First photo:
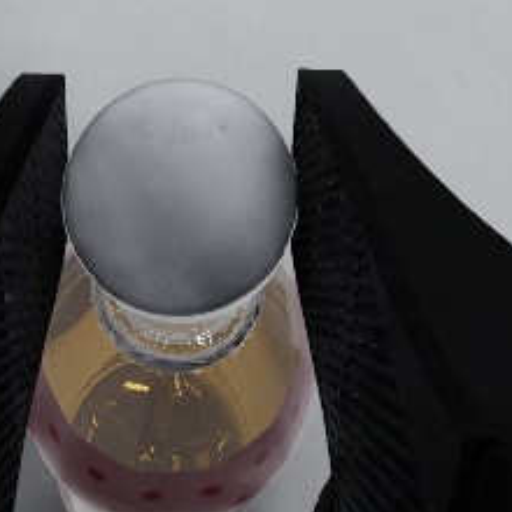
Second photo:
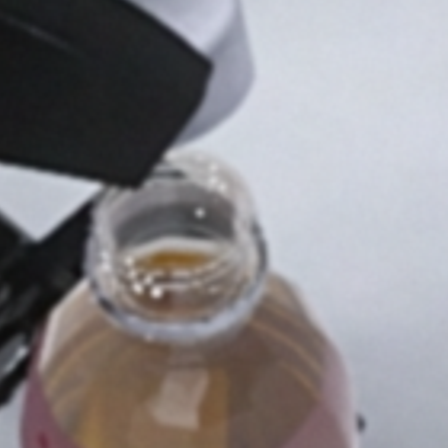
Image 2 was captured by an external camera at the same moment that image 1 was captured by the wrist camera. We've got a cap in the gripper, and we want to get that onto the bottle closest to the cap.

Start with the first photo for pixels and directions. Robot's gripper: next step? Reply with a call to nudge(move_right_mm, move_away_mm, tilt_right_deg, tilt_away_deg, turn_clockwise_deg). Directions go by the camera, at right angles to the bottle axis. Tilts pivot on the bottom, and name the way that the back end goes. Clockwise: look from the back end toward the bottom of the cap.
nudge(0.8, 3.0, 3, 11, 0)
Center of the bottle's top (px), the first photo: (182, 249)
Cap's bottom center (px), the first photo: (182, 207)
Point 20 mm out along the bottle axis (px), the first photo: (189, 202)
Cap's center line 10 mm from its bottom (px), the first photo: (180, 192)
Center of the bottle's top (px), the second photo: (175, 207)
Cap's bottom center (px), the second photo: (150, 85)
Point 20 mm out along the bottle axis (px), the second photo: (170, 119)
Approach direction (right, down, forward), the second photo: [0.10, 0.64, 0.76]
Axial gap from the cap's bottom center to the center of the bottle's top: 25.2 mm
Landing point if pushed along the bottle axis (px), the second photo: (158, 199)
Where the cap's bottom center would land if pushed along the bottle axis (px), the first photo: (175, 267)

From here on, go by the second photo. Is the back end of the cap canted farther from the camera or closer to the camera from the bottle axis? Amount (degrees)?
Farther, 7 degrees

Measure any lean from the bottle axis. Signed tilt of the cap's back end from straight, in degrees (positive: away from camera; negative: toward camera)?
+7°

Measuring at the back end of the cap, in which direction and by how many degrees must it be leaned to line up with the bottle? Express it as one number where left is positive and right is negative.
-10°

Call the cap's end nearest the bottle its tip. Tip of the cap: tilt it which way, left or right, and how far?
10° to the left
